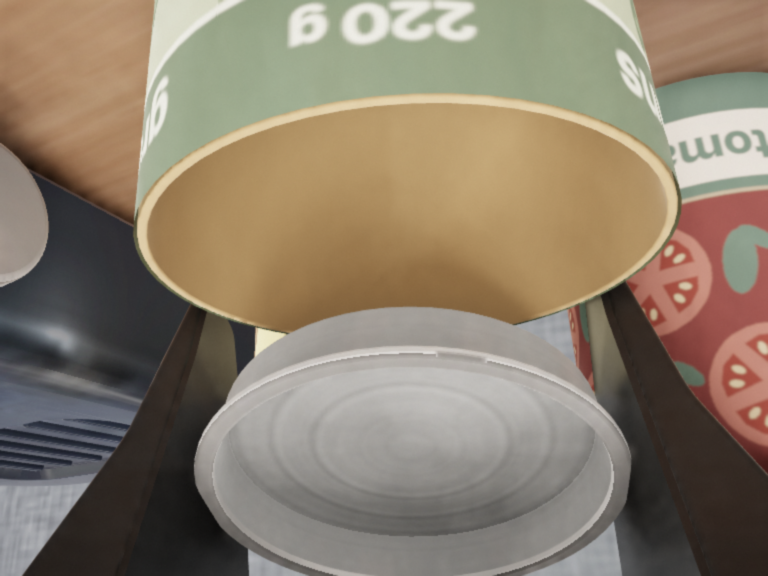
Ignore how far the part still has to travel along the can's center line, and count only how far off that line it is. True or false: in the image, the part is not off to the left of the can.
False
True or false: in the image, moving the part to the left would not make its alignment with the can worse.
False
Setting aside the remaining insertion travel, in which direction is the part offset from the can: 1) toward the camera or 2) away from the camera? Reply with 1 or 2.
2
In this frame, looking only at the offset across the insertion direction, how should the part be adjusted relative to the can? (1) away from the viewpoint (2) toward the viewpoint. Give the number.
2
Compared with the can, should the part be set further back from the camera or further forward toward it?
Further forward
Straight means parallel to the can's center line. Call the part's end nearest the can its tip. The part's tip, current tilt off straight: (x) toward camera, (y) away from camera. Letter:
y
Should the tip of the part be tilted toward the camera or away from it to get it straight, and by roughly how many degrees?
Toward the camera, 24.4°
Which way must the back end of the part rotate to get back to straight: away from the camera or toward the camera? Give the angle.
Away from the camera, 24.4°
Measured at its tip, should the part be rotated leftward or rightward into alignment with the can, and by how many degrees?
Leftward, 2.4°
